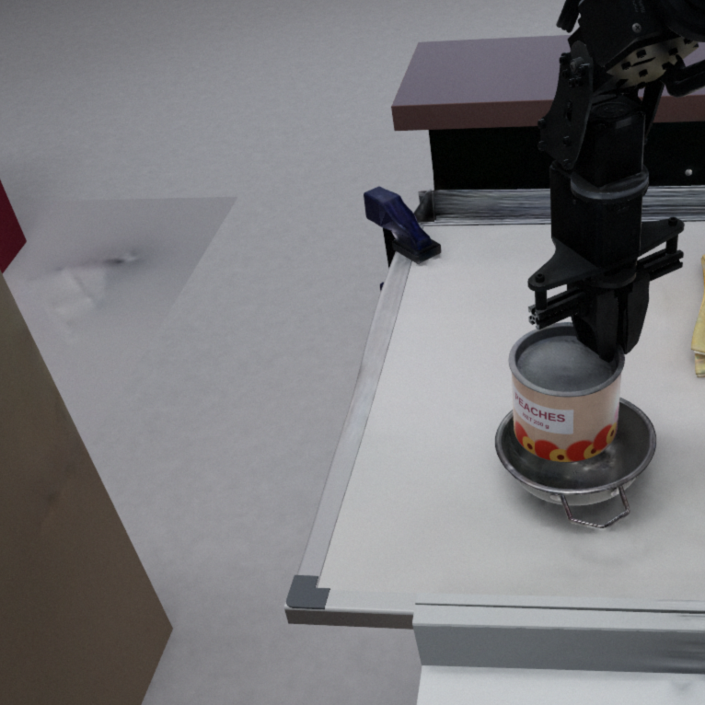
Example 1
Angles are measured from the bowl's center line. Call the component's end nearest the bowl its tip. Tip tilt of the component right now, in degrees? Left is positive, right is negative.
+2°
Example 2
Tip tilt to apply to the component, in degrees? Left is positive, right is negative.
-2°
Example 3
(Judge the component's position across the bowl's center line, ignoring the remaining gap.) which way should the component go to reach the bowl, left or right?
right
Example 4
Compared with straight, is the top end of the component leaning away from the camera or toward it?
Toward
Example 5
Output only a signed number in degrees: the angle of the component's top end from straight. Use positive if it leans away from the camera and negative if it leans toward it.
-4
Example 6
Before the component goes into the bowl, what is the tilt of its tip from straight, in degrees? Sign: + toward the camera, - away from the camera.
-4°
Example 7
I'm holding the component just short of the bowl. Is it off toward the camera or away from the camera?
It's off away from the camera.
